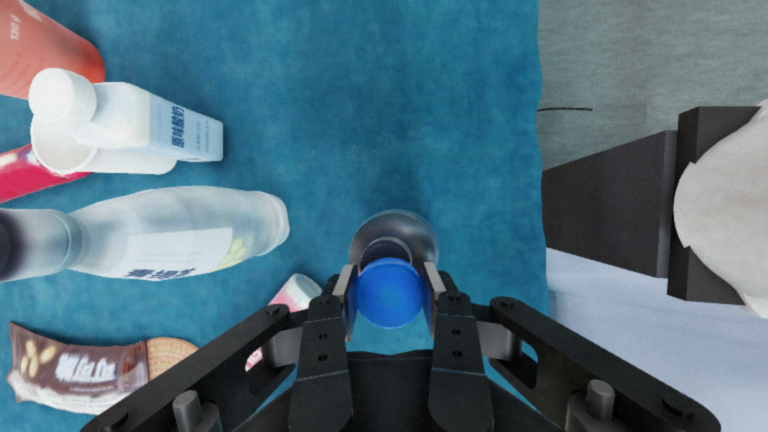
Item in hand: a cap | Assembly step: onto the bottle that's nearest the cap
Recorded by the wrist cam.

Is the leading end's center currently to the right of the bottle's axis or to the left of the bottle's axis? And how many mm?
right, 3 mm

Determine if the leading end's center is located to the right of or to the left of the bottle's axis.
right

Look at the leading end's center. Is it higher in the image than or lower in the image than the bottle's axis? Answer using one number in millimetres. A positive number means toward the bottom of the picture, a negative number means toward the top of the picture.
11

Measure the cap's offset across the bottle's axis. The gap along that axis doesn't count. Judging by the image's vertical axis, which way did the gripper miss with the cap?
Down

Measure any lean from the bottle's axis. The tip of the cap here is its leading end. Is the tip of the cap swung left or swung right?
It's swung left.

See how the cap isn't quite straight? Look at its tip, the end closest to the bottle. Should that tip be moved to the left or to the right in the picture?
Right
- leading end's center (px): [389, 287]
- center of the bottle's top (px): [384, 265]
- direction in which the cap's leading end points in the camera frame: [0.00, -0.02, 1.00]
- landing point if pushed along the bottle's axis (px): [389, 286]
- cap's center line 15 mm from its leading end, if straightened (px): [385, 295]
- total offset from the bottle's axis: 11 mm
